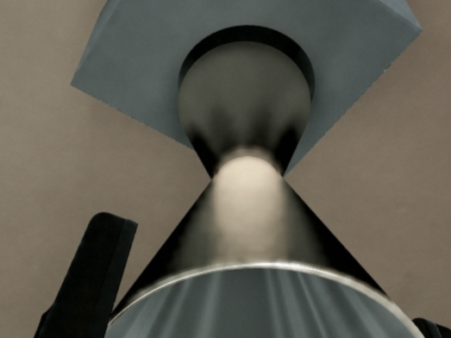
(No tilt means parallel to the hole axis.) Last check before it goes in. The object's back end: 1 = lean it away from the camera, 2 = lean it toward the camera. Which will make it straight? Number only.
1
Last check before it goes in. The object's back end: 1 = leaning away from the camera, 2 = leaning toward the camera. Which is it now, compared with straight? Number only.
2
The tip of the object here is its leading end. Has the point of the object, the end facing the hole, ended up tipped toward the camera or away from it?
Away from it
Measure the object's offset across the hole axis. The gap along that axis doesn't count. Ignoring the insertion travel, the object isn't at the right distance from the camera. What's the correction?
Bring it closer to the camera.
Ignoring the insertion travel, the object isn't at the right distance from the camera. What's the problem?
It's too far from the camera.
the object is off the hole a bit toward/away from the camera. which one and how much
away, 3 mm
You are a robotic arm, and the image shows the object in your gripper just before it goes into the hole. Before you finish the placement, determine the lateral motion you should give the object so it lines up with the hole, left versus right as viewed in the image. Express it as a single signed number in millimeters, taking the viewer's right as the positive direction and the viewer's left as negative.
+1 mm
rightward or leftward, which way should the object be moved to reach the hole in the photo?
rightward
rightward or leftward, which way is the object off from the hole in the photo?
leftward
